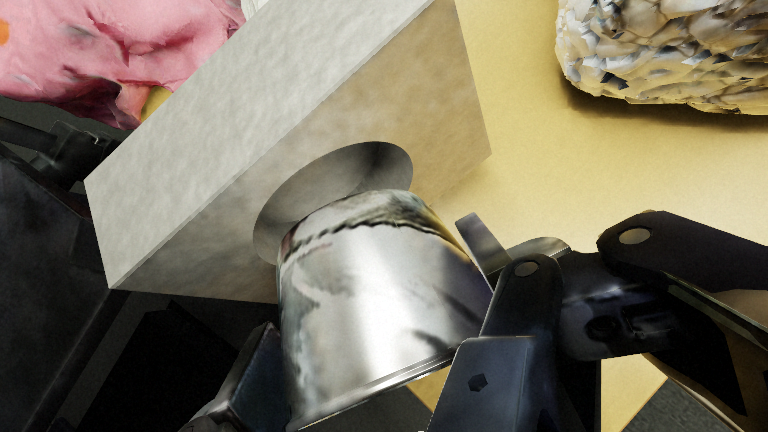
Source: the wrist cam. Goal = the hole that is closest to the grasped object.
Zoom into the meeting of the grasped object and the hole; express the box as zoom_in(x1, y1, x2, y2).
zoom_in(130, 2, 560, 432)
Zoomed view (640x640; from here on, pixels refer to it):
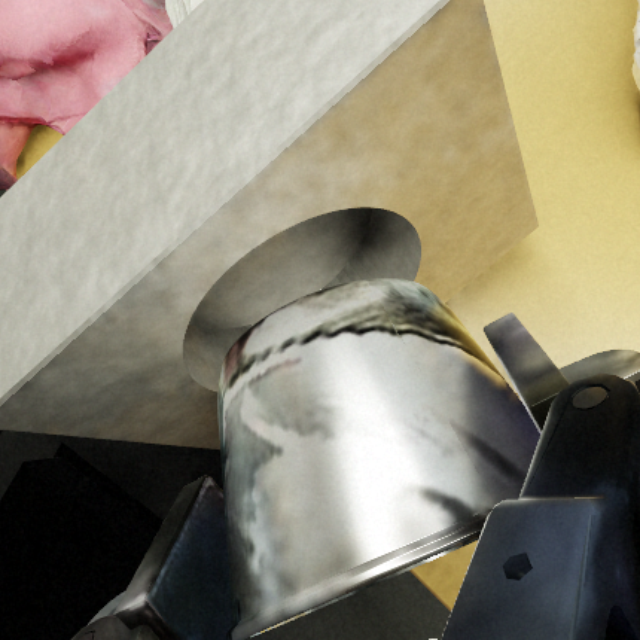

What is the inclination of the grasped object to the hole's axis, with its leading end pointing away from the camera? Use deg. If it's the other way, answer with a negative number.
-2

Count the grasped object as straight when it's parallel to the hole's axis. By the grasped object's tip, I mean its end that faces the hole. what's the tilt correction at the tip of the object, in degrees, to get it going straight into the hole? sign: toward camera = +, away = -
-2°

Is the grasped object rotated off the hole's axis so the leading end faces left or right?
Right

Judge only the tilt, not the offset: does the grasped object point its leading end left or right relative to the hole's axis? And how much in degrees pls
Right, 11°

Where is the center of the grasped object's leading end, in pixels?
[331, 340]

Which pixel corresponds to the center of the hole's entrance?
[312, 311]

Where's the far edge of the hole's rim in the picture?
[343, 357]

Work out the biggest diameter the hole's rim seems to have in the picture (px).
268 px

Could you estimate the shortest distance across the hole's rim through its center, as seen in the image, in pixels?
140 px

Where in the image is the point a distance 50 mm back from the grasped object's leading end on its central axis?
[406, 536]

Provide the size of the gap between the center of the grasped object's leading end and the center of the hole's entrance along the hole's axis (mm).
10.4 mm

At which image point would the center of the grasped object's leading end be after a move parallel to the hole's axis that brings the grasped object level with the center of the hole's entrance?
[312, 311]
